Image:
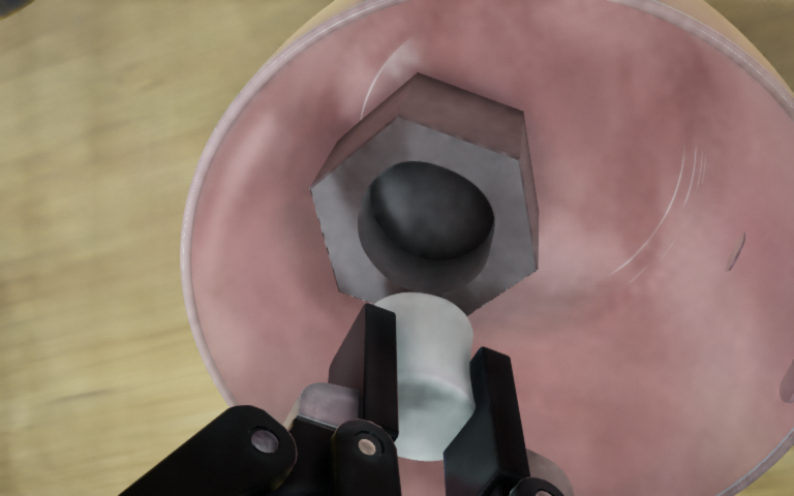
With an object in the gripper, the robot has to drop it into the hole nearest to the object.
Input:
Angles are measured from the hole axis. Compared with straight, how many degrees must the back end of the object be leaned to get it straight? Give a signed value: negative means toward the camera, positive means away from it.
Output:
-8°
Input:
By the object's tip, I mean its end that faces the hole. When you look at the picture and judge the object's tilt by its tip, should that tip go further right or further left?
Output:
The tip should go further right.
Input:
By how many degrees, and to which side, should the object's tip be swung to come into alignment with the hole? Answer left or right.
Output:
9 degrees, right
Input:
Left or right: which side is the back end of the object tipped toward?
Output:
Right
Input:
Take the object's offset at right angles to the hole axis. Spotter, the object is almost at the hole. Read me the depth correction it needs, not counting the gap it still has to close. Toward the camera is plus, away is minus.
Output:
+20 mm
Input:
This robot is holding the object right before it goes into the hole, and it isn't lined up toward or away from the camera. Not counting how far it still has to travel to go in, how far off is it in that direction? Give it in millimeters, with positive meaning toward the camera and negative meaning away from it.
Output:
-20 mm
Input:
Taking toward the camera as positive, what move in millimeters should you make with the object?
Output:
20 mm
